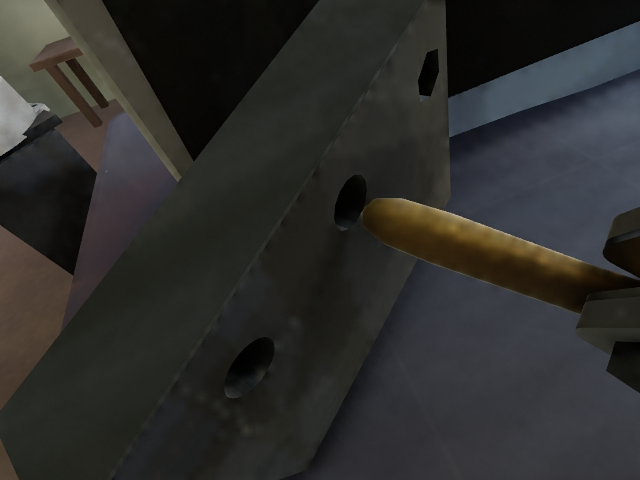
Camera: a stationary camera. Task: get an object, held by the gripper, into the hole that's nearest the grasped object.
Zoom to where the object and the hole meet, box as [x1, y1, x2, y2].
[300, 80, 550, 330]
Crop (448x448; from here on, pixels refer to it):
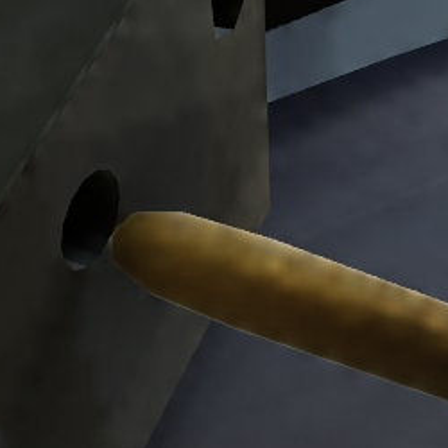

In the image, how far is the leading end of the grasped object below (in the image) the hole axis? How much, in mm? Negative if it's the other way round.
1.0

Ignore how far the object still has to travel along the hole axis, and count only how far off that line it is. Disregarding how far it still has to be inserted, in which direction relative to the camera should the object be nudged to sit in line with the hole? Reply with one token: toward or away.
toward

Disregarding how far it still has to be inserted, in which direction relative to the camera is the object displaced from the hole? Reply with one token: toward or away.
away

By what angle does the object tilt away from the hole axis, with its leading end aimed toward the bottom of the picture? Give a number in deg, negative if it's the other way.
-0.3

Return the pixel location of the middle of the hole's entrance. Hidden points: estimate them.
(91, 220)

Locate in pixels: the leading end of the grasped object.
(116, 236)

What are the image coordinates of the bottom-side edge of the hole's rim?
(74, 270)

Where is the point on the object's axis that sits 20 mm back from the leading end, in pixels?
(238, 279)

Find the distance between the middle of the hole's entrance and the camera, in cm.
9.4 cm

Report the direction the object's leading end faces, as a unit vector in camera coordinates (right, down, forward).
[-0.78, -0.35, 0.52]

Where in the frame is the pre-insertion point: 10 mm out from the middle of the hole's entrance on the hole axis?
(148, 240)

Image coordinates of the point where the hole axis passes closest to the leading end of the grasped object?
(112, 227)

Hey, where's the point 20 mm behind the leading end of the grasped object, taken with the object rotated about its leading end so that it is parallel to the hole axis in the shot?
(239, 278)

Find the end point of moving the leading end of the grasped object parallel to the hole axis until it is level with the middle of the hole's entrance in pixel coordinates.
(96, 229)
